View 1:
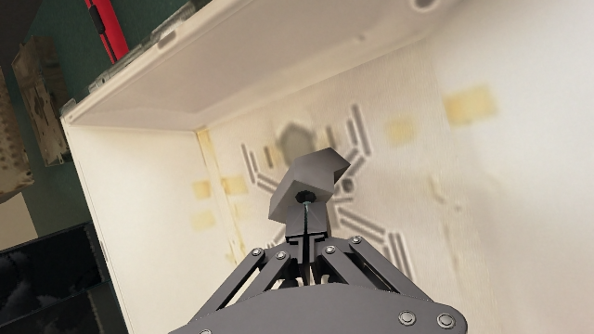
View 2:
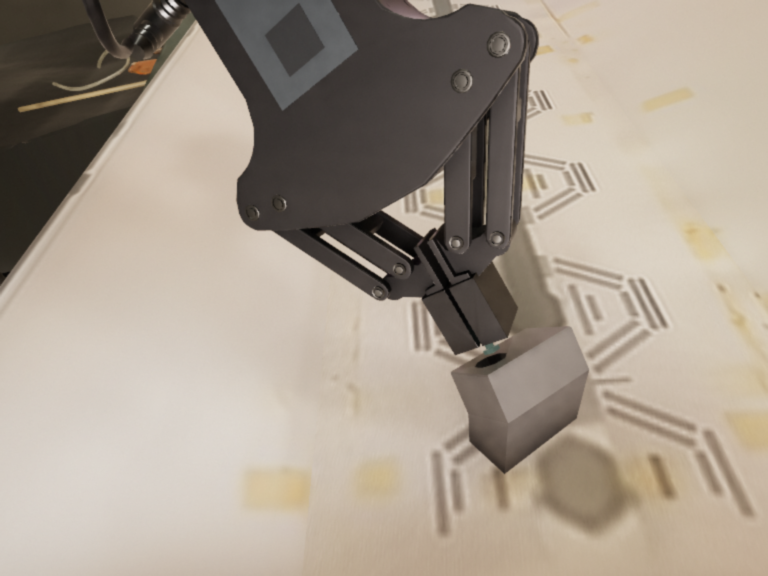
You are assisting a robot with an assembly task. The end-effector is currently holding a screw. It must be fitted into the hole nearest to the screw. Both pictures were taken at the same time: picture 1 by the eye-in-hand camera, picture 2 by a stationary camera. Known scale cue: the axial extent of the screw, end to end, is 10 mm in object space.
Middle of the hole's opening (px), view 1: [305, 197]
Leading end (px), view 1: [306, 203]
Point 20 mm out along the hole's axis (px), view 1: [304, 234]
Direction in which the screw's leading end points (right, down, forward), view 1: [-0.10, -0.74, 0.67]
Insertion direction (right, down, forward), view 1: [0.04, -0.69, 0.72]
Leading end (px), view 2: [493, 352]
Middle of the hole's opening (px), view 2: [490, 360]
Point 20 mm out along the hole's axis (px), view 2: [462, 294]
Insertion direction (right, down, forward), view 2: [0.40, 0.91, 0.06]
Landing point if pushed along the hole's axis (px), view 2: [494, 356]
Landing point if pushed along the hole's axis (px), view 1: [306, 202]
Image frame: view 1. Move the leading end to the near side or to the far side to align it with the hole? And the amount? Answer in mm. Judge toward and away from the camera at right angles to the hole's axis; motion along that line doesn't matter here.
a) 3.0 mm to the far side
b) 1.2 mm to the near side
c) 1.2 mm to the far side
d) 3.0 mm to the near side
d
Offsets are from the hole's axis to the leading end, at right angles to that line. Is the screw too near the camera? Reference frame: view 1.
No
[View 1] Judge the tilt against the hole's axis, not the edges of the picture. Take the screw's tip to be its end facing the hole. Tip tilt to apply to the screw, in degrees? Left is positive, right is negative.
-8°
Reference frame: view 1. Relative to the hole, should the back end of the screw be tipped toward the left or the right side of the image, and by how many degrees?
Toward the left side, 8 degrees
